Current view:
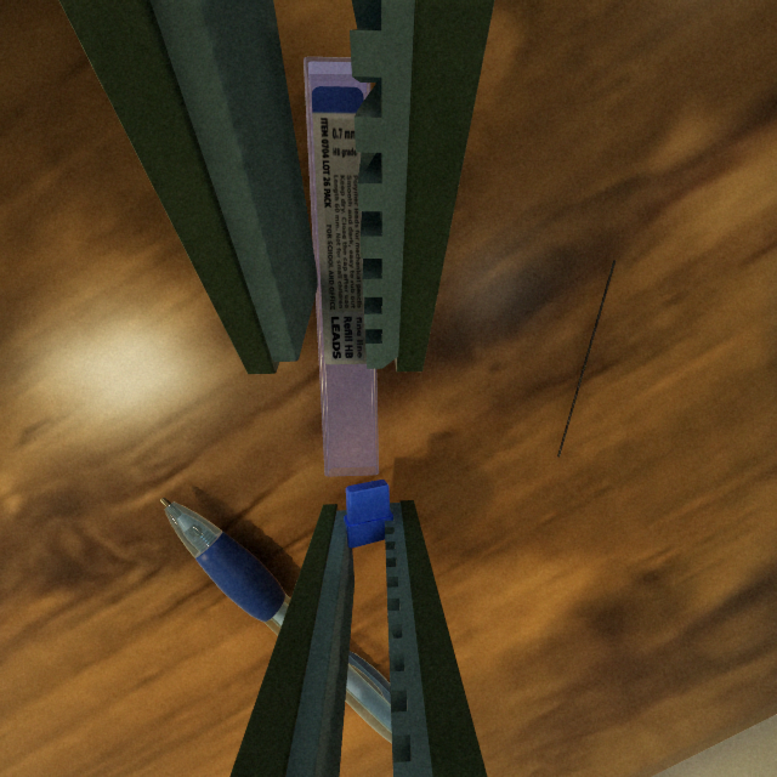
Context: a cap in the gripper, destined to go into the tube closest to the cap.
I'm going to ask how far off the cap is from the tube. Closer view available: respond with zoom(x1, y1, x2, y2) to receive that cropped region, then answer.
zoom(290, 430, 420, 560)
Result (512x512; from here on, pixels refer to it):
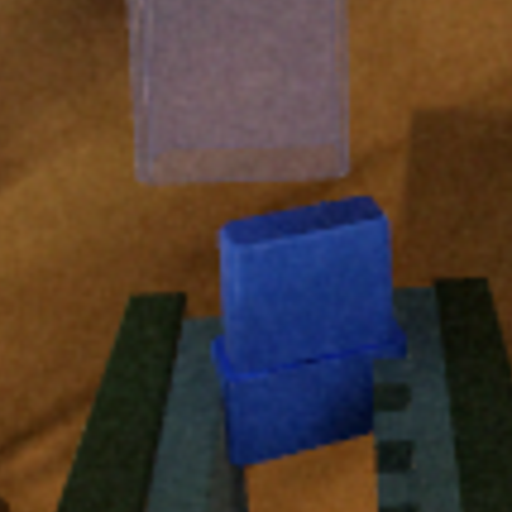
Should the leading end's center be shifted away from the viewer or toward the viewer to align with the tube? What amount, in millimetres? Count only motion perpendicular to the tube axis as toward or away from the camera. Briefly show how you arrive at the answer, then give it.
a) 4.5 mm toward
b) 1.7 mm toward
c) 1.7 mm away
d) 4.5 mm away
Leading end at (304, 219), tube at (246, 161)
Gap along the axis ≈ 5.7 mm
Pushed straight in, it lands at (301, 123)
Its miss has a component of 34.9 px away from the viewer
Scale that way ≈ 7.71 px/mm
Offset = 34.9 / 7.71 = 4.5 mm
Answer: a
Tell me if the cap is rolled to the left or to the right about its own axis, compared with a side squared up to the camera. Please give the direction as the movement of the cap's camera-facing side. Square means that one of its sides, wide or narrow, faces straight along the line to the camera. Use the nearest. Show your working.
Across its leading end, its midline runs from (222, 236) to (382, 204)
Square to the camera, that would run from (220, 225) to (387, 214)
So it's rolled about 15° to the right
Answer: right
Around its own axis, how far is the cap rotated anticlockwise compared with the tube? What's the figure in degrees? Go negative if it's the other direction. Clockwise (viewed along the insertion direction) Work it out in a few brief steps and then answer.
Across its leading end, its midline runs from (222, 236) to (382, 204)
Matched to the tube, that would run from (220, 223) to (387, 216)
So it's rolled about 17° clockwise
Answer: -17
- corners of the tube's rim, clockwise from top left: (158, 149), (339, 143), (339, 174), (147, 181)
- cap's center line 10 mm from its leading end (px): (311, 381)
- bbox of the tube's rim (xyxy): [147, 143, 339, 181]
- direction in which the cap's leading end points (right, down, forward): [-0.03, -0.99, -0.17]
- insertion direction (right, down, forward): [-0.02, -0.99, -0.16]
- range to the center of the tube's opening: 6.3 cm
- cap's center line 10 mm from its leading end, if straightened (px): (309, 382)
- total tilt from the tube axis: 1°
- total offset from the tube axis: 5.4 mm
